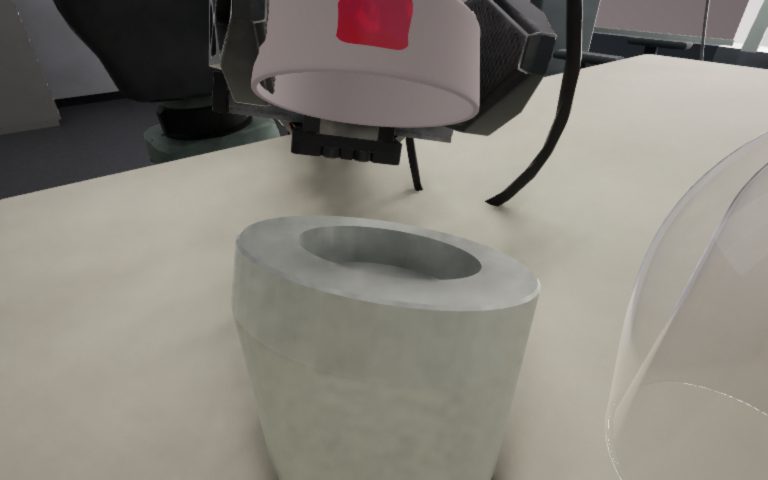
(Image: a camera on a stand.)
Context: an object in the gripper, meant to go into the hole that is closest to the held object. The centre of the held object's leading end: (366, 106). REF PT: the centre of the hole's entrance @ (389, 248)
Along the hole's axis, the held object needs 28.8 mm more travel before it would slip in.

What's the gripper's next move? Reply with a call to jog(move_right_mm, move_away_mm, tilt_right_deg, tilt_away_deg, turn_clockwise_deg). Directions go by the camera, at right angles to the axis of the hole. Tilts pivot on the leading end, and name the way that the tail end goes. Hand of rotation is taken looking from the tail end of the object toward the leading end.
jog(9.0, 12.4, 4, -8, 0)
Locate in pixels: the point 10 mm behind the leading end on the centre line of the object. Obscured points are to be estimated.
(371, 49)
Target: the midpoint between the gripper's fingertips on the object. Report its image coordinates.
(385, 17)
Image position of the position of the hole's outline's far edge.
(389, 229)
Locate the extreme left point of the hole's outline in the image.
(299, 234)
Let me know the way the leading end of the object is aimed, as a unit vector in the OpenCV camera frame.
[-0.09, 0.99, 0.08]
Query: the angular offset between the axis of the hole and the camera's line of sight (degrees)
76.0
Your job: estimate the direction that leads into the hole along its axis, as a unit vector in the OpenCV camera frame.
[-0.15, 0.96, 0.23]
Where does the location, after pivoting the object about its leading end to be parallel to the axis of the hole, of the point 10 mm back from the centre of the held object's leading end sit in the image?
(374, 47)
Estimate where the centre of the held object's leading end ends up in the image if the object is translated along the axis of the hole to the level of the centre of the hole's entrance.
(345, 256)
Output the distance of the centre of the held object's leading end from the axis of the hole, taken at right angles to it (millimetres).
15.3
